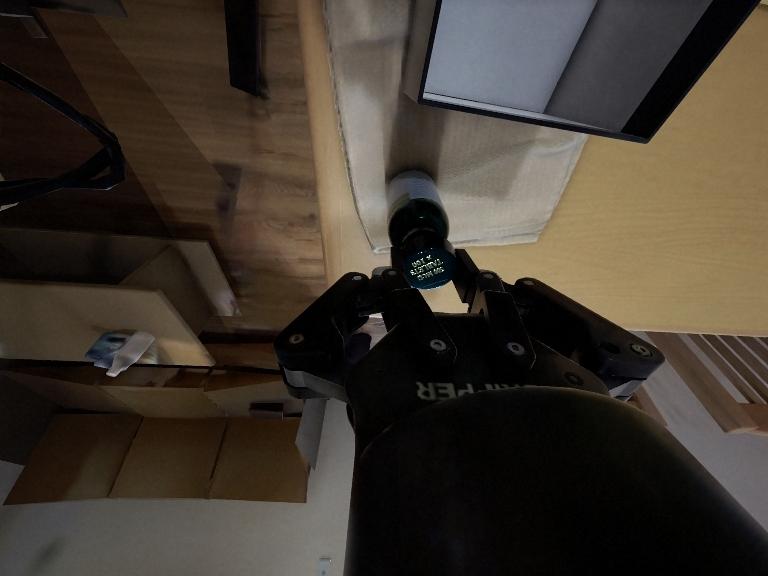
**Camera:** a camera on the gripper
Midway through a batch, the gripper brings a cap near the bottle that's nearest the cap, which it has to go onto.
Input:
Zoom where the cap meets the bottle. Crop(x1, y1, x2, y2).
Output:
crop(390, 190, 490, 290)
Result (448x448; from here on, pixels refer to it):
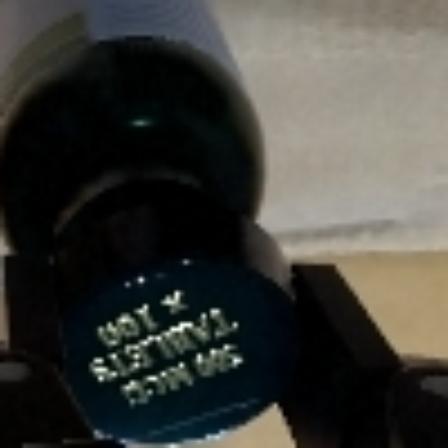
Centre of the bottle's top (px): (144, 263)
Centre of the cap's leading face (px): (163, 302)
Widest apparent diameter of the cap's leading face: 255 px
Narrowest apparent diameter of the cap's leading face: 188 px
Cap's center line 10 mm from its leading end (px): (169, 346)
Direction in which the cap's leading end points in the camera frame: [0.03, -0.75, 0.66]
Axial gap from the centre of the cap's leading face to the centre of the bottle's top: 7 mm
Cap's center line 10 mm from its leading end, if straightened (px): (172, 341)
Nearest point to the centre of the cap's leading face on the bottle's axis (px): (149, 288)
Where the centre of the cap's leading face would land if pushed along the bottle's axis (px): (157, 277)
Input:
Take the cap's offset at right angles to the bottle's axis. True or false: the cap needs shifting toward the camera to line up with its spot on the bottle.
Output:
True
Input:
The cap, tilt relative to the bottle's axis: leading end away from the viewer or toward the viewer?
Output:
Toward
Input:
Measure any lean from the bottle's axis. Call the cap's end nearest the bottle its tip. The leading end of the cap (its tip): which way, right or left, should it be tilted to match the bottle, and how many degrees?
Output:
Left, 3.4°
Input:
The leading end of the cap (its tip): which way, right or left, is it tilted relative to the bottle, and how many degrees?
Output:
Right, 3.4°
